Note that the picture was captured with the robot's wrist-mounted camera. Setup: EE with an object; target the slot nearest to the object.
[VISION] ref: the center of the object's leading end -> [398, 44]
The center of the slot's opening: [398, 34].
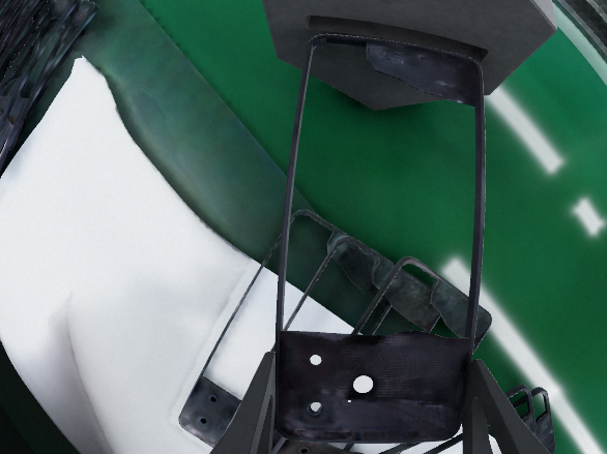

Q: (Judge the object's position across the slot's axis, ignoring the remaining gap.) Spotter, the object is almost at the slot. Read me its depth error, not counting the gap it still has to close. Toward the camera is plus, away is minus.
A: -1.5 mm

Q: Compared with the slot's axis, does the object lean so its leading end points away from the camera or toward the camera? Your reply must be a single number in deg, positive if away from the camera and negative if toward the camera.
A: 1

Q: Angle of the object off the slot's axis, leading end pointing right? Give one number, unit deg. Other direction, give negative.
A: -3
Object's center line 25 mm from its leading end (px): [395, 90]
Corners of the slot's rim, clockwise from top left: [305, 14], [489, 50], [480, 62], [306, 29]
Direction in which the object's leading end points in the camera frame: [0.08, -1.00, -0.02]
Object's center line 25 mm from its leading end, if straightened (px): [392, 90]
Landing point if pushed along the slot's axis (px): [399, 36]
